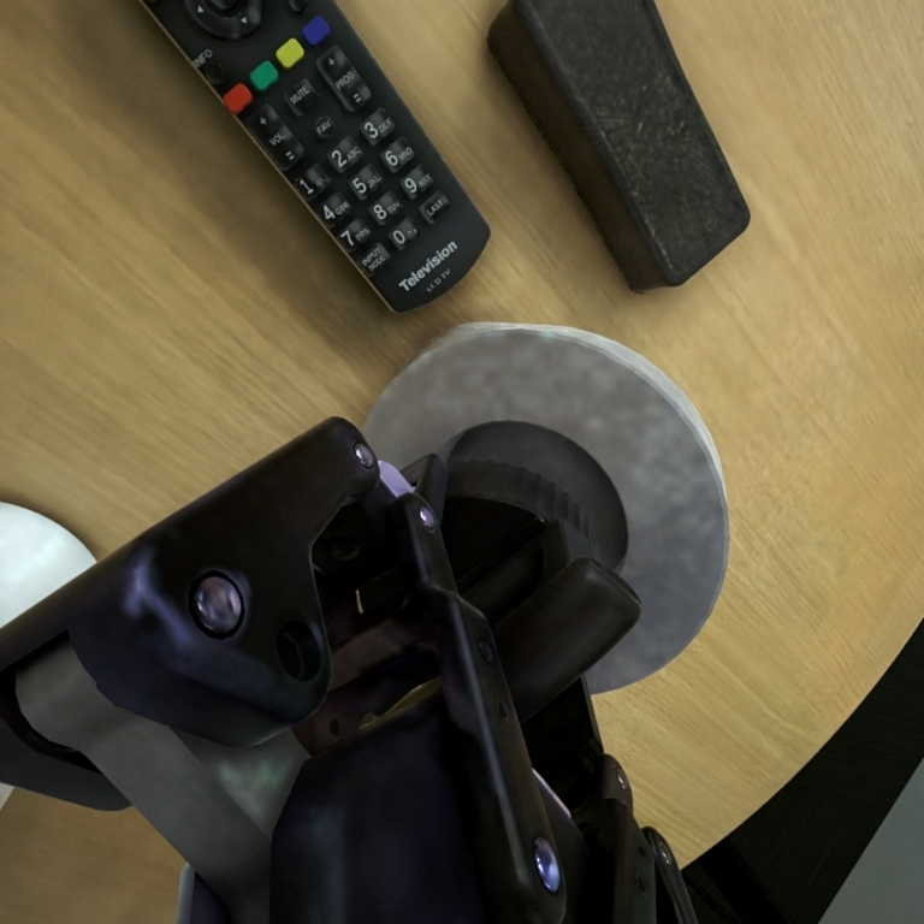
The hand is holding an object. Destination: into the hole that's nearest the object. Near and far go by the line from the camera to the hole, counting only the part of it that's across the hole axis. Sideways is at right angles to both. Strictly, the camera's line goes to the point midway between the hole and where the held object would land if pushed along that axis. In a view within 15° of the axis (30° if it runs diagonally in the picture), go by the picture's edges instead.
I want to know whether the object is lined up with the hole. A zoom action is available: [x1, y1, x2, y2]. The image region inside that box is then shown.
[160, 370, 660, 870]
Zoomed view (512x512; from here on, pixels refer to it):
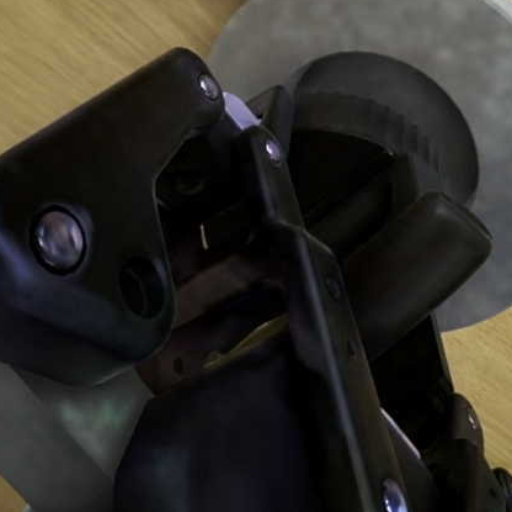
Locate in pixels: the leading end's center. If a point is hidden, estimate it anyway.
[332, 193]
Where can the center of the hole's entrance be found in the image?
[361, 161]
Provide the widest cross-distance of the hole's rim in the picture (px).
228 px
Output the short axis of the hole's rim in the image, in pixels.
198 px
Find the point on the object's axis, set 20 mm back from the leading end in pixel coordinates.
[323, 236]
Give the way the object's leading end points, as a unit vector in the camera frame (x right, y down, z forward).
[0.16, -0.42, 0.89]
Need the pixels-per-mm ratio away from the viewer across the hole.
2.8
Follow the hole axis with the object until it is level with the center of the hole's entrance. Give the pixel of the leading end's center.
[343, 180]
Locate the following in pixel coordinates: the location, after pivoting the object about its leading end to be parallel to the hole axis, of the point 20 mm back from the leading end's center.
[306, 225]
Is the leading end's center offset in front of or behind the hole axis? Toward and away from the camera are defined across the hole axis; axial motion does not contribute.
behind
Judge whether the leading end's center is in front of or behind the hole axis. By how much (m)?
behind, 0.0095 m
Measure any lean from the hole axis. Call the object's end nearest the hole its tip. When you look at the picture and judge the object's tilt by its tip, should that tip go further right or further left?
The tip should go further right.
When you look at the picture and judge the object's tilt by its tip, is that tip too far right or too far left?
The tip is too far left.
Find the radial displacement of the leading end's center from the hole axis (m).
0.0095 m
